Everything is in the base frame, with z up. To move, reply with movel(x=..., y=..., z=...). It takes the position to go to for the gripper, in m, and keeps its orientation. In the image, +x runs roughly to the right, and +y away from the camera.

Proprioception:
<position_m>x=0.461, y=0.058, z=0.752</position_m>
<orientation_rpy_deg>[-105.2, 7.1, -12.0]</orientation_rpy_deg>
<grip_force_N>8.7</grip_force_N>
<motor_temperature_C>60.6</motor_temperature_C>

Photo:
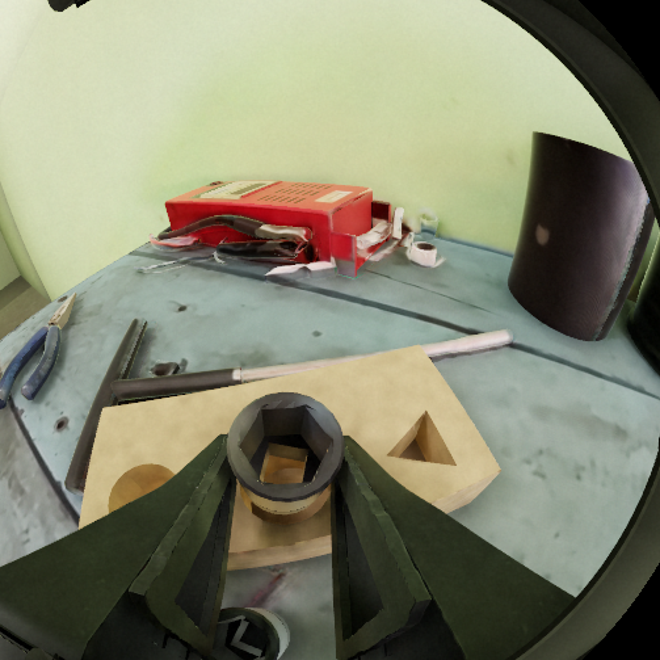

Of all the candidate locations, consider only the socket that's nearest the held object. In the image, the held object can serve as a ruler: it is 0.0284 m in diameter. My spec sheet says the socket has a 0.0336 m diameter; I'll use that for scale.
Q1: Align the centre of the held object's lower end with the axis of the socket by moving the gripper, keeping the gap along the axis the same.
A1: movel(x=0.461, y=0.058, z=0.752)
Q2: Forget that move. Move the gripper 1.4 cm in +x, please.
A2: movel(x=0.475, y=0.058, z=0.752)
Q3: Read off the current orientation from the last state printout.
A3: [-105.2, 7.1, -12.0]
